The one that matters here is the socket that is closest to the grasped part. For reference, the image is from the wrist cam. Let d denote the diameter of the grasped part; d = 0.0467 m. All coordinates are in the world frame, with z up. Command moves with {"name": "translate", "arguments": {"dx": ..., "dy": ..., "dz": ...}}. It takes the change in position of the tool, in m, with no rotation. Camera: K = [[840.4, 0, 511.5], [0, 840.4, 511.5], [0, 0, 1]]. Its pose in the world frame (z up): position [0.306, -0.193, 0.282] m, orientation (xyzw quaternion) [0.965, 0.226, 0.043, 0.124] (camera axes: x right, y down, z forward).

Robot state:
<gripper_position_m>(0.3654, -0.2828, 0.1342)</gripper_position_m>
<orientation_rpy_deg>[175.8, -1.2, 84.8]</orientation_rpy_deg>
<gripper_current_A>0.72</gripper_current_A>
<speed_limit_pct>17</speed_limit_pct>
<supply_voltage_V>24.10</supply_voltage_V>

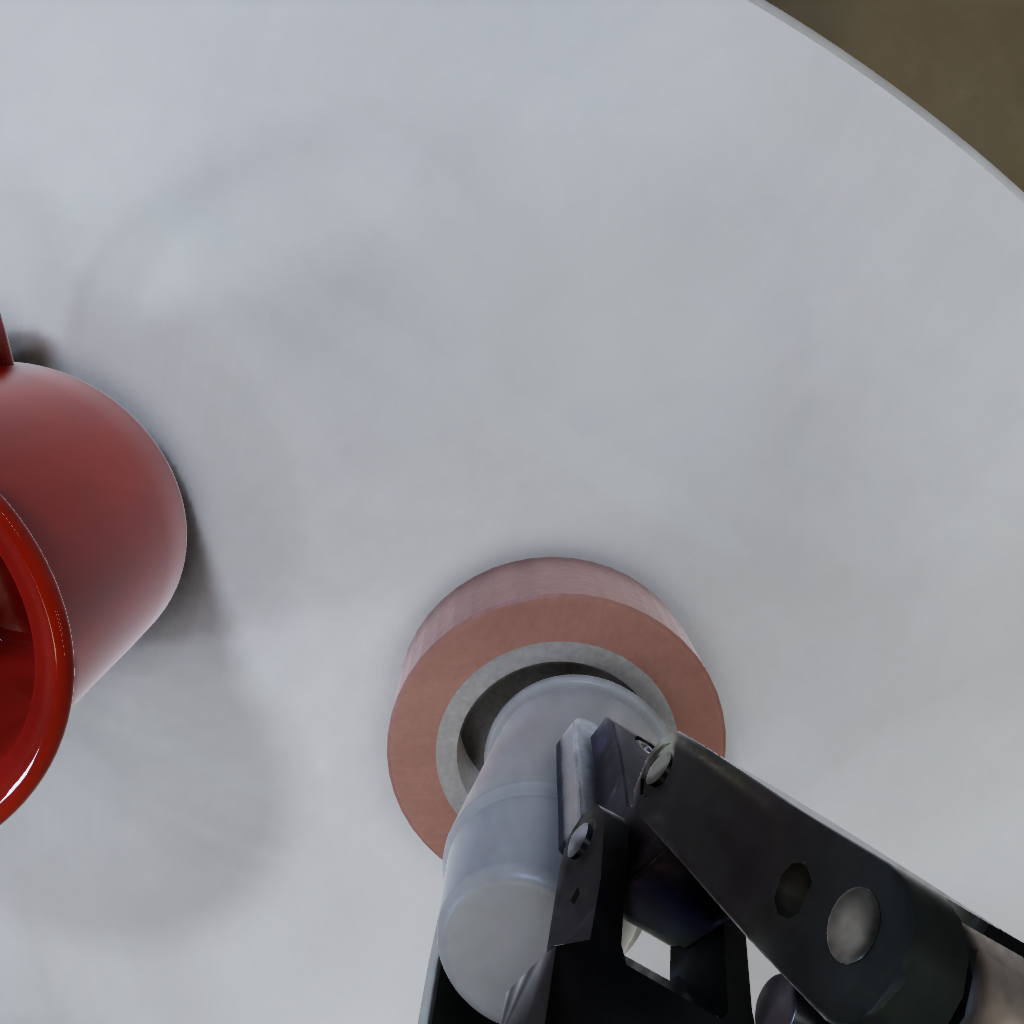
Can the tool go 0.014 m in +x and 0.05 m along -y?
{"name": "translate", "arguments": {"dx": 0.0140, "dy": -0.0500, "dz": 0.0000}}
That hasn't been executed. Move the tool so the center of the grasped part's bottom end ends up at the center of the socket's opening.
{"name": "translate", "arguments": {"dx": -0.0042, "dy": -0.0031, "dz": -0.0070}}
